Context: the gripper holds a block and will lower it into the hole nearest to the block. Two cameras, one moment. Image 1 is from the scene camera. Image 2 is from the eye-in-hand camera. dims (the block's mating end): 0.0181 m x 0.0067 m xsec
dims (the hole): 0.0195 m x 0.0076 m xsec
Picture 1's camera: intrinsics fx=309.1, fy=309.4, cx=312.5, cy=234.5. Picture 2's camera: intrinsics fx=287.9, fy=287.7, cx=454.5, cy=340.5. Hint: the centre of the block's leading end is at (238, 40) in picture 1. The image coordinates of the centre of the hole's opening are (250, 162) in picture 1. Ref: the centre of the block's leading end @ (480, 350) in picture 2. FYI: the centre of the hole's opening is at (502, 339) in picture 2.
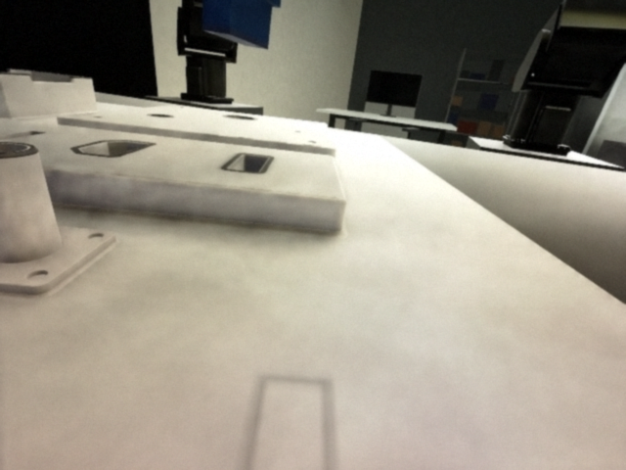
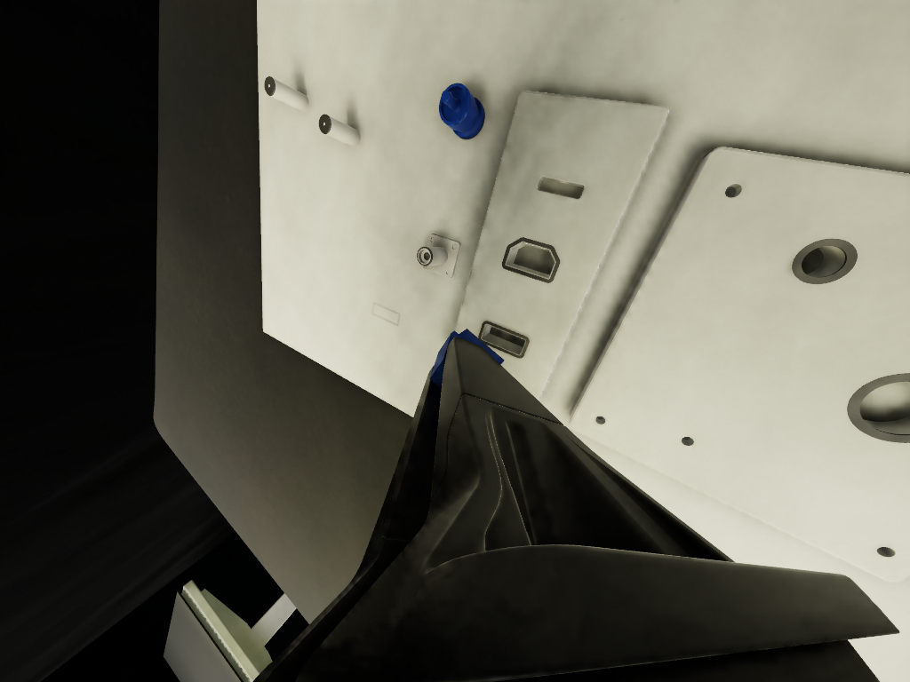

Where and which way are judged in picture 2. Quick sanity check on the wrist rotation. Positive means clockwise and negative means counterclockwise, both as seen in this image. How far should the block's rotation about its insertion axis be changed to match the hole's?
-18°
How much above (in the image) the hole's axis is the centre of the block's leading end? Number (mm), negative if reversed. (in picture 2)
3
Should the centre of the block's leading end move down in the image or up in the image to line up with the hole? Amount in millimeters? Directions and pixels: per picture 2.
3 mm down
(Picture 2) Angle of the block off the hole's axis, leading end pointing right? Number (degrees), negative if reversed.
1
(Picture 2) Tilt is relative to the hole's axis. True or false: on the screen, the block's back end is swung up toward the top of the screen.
False
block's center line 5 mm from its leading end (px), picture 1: (239, 15)
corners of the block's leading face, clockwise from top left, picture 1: (201, 29), (229, 34), (268, 49), (245, 45)
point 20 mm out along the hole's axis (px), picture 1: (252, 82)
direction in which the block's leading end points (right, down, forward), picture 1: [-0.17, 0.89, 0.42]
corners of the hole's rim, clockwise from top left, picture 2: (486, 324), (525, 340), (519, 355), (481, 338)
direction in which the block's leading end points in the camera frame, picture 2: [0.46, -0.32, 0.83]
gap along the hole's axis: 28 mm
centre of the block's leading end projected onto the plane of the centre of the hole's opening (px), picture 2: (502, 332)
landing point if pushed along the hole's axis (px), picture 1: (237, 161)
